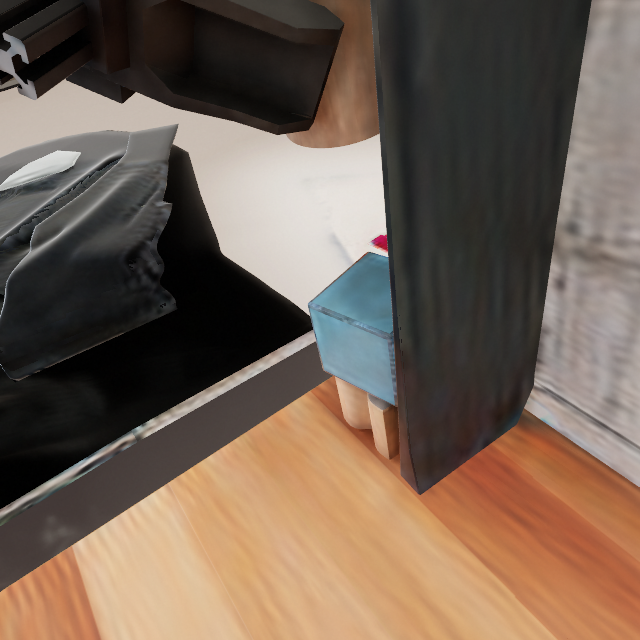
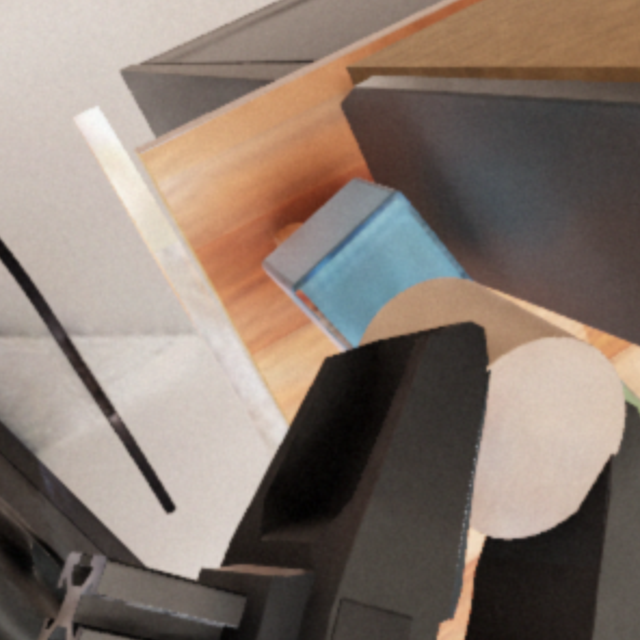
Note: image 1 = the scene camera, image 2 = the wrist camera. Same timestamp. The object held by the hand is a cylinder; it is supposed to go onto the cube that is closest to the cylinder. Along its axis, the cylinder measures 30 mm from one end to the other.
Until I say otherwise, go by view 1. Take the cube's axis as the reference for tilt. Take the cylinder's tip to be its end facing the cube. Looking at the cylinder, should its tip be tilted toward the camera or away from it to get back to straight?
toward
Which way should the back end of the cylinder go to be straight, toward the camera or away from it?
Away from the camera, by 5°.
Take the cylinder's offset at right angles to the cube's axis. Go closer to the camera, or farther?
Closer.
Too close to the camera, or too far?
Too far.
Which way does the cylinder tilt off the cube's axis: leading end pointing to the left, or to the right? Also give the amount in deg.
3° right
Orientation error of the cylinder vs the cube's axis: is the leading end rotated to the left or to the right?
right
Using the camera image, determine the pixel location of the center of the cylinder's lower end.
(344, 116)
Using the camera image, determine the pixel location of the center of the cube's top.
(378, 288)
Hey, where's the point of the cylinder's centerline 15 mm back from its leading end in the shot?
(331, 51)
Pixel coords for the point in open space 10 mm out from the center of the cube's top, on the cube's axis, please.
(374, 259)
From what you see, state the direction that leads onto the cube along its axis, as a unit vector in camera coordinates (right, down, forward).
[0.17, 0.75, 0.64]
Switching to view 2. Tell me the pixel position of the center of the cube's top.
(391, 291)
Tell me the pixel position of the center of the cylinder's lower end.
(436, 365)
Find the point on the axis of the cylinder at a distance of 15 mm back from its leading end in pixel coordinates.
(483, 400)
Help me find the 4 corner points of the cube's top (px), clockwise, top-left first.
(289, 290), (399, 187), (484, 292), (384, 390)
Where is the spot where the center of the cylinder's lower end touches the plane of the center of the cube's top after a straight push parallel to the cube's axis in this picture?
(347, 301)
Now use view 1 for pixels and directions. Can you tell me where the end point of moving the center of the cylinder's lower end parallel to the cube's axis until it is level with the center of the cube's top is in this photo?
(365, 271)
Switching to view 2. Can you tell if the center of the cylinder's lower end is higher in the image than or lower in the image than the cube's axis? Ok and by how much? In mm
1 mm lower
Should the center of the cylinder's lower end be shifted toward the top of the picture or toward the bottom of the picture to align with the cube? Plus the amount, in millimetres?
1 mm up
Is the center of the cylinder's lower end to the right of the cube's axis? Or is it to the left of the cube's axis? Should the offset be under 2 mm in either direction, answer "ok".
left
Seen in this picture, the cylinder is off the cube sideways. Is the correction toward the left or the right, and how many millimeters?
Toward the right, 9 mm
